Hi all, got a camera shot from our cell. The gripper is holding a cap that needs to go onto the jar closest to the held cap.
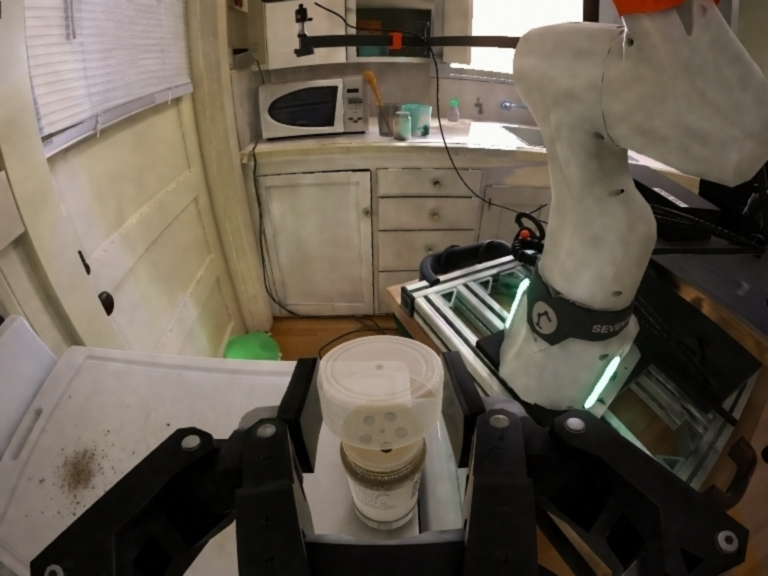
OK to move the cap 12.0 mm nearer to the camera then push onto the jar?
No. That move goes the wrong way. Tilt the cap's top 14° nearer to the camera, pivoting on its lower end. Shift the cap 12.0 mm further from the camera. Then guide it straight on.

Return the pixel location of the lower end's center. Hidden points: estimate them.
x=381, y=405

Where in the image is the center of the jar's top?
x=382, y=430

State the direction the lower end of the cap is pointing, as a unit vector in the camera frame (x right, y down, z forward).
[0.03, 0.93, 0.38]

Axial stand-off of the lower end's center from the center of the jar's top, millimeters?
38.3 mm

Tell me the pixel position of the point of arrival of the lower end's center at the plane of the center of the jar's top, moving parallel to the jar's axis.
x=383, y=453

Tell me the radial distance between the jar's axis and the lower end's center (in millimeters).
12.0 mm
